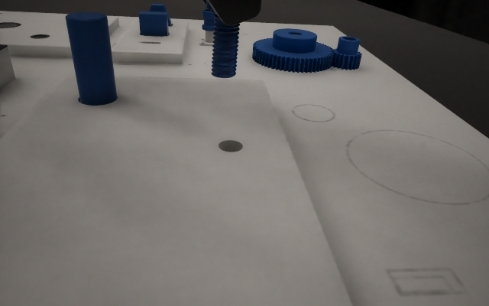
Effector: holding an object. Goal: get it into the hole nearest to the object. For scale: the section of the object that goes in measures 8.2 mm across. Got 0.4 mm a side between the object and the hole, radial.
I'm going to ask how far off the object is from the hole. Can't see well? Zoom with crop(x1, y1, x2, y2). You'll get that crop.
crop(120, 0, 310, 190)
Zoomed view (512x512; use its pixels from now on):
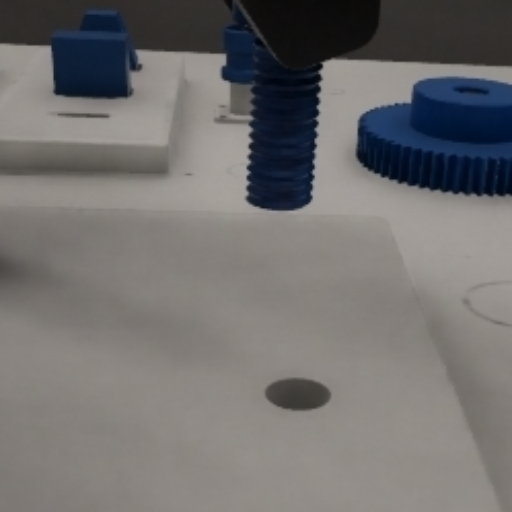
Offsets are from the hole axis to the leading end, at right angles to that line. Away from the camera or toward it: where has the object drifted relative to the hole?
Toward it
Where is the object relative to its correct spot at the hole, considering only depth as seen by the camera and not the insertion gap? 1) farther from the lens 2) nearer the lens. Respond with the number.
2
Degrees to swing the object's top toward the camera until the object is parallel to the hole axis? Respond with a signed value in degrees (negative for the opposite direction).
0
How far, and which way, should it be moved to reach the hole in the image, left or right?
4 mm right
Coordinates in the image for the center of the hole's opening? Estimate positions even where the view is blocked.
[298, 393]
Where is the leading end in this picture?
[278, 200]
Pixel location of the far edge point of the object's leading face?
[279, 189]
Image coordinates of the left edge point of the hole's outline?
[265, 391]
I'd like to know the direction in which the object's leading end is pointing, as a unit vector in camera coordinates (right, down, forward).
[-0.09, 0.86, 0.50]
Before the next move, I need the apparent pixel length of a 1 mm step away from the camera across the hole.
3.5
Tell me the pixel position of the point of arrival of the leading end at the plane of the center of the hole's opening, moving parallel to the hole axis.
[272, 401]
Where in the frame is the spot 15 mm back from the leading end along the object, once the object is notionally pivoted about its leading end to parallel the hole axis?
[283, 73]
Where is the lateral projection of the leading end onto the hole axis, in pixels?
[307, 195]
